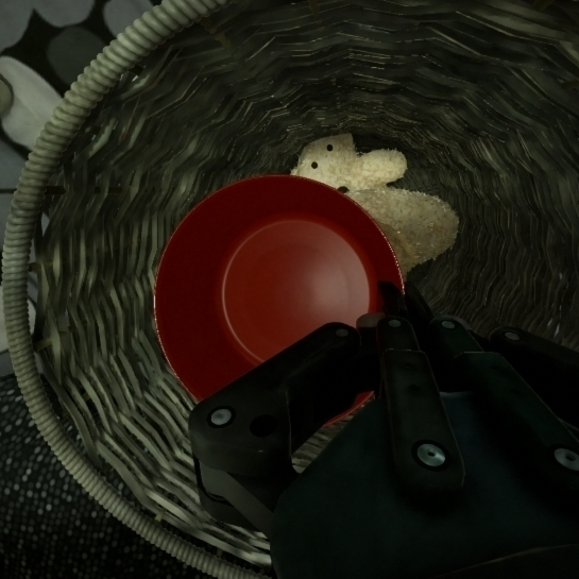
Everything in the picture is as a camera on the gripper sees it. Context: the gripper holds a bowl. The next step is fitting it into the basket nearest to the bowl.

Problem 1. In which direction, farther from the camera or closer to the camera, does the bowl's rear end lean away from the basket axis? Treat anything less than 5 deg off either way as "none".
Closer
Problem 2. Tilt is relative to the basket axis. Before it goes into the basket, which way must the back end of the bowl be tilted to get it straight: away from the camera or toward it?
The back end must be tilted 18° away from the camera.
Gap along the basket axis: 28.7 mm
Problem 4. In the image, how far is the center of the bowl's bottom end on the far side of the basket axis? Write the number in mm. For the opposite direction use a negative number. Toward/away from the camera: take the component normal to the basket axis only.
-9.3
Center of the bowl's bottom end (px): [294, 295]
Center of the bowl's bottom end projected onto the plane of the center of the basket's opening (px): [296, 279]
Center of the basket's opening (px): [358, 284]
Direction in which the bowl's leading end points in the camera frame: [0.16, -0.01, 0.99]
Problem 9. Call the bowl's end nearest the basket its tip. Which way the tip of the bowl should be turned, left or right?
It should be turned to the left.
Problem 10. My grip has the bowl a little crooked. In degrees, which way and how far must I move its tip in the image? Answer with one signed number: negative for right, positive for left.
8°
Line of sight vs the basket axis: 21 deg
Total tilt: 19 deg
